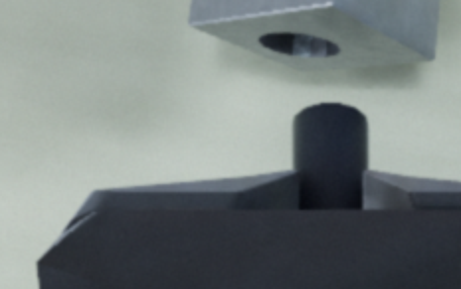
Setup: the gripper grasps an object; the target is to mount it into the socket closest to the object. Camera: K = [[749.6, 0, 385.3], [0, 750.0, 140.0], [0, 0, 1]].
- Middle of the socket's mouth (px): [299, 45]
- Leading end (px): [330, 124]
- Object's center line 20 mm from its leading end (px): [330, 198]
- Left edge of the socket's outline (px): [257, 40]
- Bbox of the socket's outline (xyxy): [258, 32, 339, 57]
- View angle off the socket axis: 74 degrees
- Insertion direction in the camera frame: [0.10, -0.98, 0.16]
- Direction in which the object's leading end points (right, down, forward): [-0.05, -0.84, 0.54]
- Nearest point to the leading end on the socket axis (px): [291, 116]
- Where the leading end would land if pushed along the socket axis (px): [337, 55]
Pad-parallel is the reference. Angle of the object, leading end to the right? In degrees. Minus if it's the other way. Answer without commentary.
-1
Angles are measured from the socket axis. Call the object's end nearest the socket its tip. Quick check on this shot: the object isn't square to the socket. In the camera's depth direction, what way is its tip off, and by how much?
Away from the camera, 24°
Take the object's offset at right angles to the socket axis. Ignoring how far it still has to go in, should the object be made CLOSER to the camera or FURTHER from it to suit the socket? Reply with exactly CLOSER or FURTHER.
CLOSER
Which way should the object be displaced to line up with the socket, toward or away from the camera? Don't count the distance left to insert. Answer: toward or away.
toward
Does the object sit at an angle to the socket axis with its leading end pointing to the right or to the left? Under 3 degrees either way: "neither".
Left
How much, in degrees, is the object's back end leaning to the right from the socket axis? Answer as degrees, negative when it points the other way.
5
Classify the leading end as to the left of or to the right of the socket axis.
Right
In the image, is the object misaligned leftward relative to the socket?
No
